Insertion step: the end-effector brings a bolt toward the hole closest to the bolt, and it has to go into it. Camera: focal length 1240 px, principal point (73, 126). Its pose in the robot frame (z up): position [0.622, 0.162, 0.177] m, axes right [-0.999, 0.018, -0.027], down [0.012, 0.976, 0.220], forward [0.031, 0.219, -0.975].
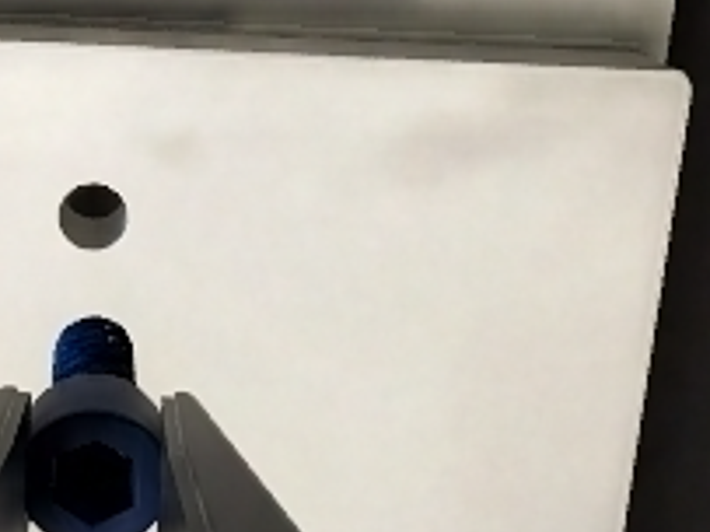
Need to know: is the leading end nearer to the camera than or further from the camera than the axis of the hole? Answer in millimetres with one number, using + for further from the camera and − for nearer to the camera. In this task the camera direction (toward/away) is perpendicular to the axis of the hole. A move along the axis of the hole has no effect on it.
+4.4
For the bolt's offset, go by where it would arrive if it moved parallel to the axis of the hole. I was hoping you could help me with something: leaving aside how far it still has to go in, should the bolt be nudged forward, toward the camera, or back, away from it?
forward
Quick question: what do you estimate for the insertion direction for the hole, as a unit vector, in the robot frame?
[0.00, 0.00, -1.00]
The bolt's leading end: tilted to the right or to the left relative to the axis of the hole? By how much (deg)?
1° left
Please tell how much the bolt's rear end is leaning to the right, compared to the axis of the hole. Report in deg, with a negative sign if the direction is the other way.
+1
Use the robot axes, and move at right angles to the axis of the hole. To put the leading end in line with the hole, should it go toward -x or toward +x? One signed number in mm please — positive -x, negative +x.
-0.4
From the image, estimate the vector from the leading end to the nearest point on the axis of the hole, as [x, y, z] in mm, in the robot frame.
[0.4, -4.4, 0.0]
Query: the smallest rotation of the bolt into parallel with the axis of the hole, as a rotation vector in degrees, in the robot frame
[-1, 1, 0]
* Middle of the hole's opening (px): (93, 216)
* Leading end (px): (93, 351)
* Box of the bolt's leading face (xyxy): [53, 313, 133, 388]
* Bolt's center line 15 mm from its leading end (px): (93, 413)
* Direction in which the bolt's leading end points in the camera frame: [0.02, -0.21, 0.98]
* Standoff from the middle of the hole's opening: 33.9 mm
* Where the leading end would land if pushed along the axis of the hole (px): (96, 249)
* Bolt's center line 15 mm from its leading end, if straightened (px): (92, 415)
